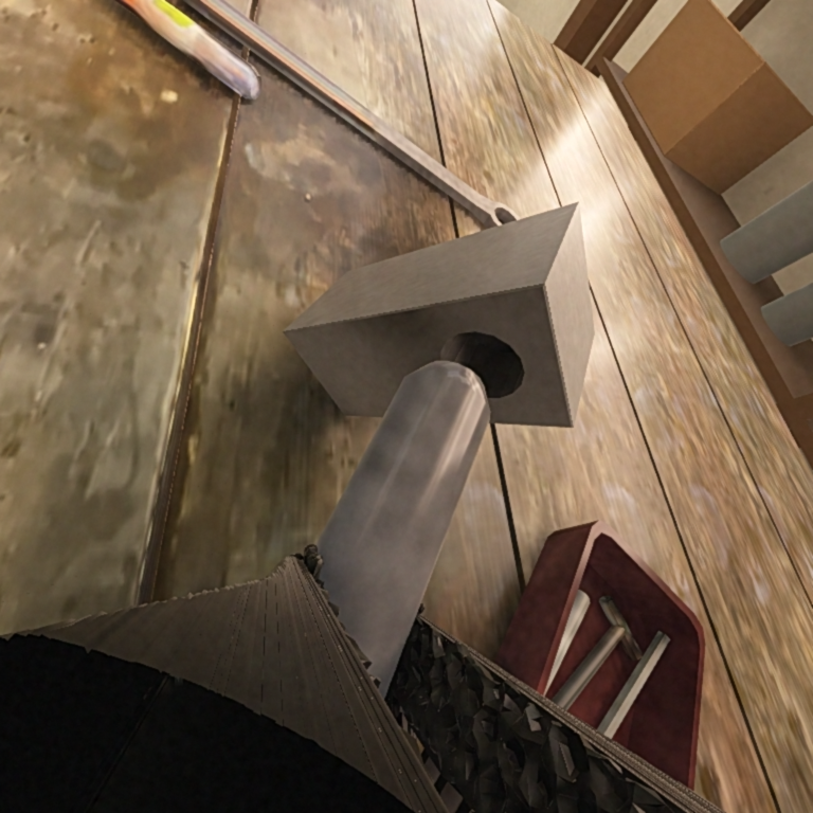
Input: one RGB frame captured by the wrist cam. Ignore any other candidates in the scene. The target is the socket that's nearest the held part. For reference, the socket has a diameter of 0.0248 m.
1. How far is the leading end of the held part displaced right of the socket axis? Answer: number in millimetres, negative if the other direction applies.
-4.8
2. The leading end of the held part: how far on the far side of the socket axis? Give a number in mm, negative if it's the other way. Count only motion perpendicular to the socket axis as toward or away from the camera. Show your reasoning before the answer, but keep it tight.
Leading end at [455, 377], socket at [480, 367]
Gap along the axis ≈ 12.7 mm
Pushed straight in, it lands at [471, 347]
Its miss has a component of 14.0 px towards the camera
Scale that way ≈ 2.58 px/mm
Offset = 14.0 / 2.58 = 5.4 mm
So: -5.4
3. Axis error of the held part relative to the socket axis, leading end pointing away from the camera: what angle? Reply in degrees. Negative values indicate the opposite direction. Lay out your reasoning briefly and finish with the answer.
If it were straight, the held part would be seen about 48° from end-on
It's seen about 58° from end-on
Its back end leans 58 - 48 = 10° away from the camera, so its leading end points towards the camera
So: -10
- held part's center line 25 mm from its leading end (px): [417, 462]
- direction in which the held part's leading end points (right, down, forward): [0.41, -0.82, 0.41]
